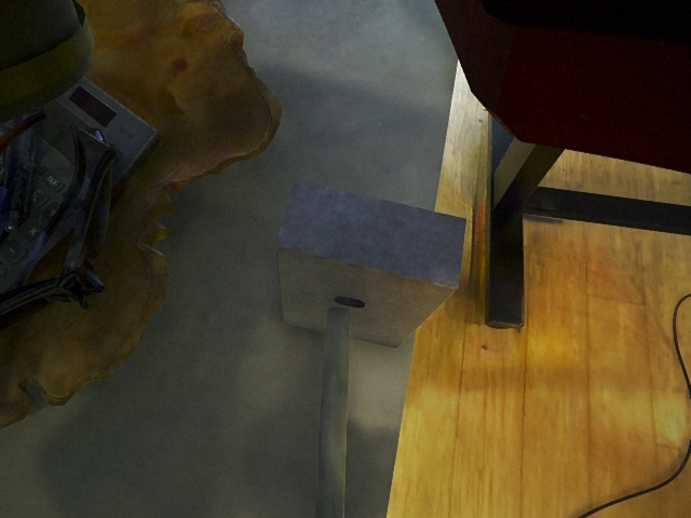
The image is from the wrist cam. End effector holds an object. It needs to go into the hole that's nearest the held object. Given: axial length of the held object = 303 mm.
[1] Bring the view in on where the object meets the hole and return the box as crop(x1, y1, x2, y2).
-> crop(290, 260, 410, 380)
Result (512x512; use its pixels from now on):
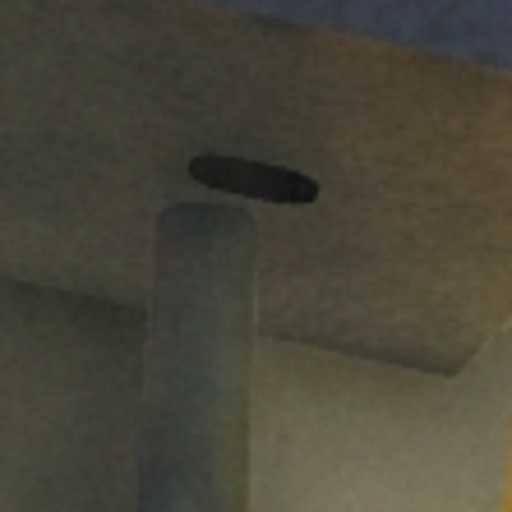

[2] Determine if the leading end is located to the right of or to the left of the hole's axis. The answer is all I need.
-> left

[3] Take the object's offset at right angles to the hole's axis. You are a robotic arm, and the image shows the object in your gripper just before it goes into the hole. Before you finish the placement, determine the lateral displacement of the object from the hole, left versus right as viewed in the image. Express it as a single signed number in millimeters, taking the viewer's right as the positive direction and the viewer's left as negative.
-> -3.8 mm

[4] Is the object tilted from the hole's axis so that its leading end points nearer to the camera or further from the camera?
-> further

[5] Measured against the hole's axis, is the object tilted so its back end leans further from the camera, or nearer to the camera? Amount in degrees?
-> nearer, 15 deg

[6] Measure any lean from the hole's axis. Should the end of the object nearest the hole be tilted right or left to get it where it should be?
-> right

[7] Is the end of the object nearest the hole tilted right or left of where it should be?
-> left

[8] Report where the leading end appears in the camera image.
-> (206, 221)

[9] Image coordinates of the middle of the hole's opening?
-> (253, 180)

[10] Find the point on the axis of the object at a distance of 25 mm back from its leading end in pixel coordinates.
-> (194, 452)

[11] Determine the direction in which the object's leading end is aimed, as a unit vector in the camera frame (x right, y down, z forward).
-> [0.03, -0.80, 0.61]

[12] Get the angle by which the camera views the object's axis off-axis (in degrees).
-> 59 deg

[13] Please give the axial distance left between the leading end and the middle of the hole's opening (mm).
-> 5.3 mm

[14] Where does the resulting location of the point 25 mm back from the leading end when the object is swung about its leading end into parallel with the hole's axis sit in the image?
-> (152, 466)
